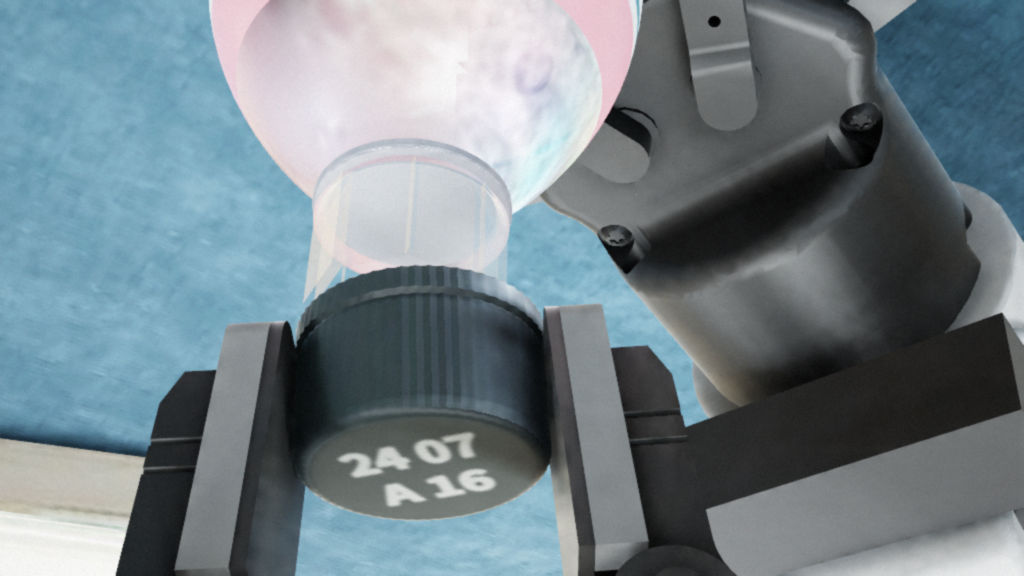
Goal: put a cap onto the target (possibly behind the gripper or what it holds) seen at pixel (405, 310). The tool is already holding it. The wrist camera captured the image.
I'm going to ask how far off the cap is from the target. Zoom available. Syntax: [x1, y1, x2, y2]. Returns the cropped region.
[200, 110, 580, 490]
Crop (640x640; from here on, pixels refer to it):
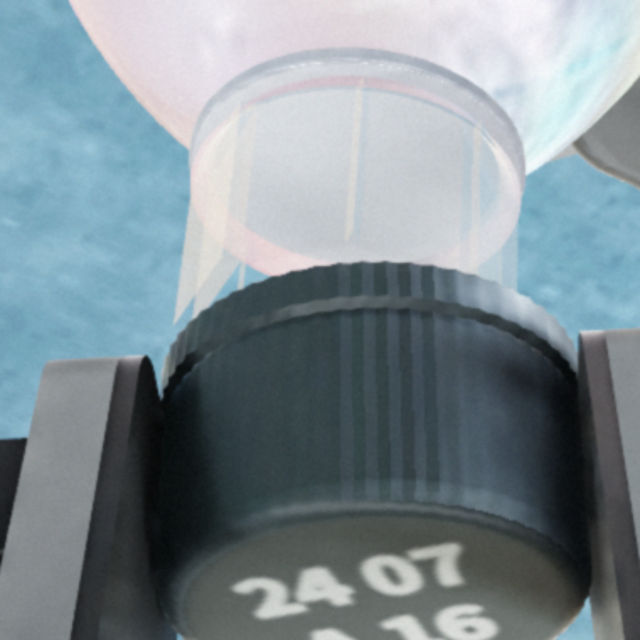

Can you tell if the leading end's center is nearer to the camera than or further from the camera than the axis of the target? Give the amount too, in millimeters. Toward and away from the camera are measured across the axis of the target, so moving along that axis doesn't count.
nearer, 0.4 mm

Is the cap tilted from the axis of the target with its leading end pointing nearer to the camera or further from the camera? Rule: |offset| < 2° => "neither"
neither

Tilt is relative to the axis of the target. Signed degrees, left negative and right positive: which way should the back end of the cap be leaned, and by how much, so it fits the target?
-4°

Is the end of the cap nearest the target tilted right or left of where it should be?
left

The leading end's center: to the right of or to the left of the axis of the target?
right

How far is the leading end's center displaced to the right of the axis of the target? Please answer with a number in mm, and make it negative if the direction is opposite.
2.2
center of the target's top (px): (346, 338)
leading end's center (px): (372, 382)
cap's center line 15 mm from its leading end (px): (376, 562)
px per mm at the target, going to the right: 13.2
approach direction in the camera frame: [0.00, -0.81, 0.59]
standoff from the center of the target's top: 4.1 mm
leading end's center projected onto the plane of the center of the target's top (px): (375, 337)
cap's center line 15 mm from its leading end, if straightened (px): (362, 560)
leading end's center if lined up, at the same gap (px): (343, 383)
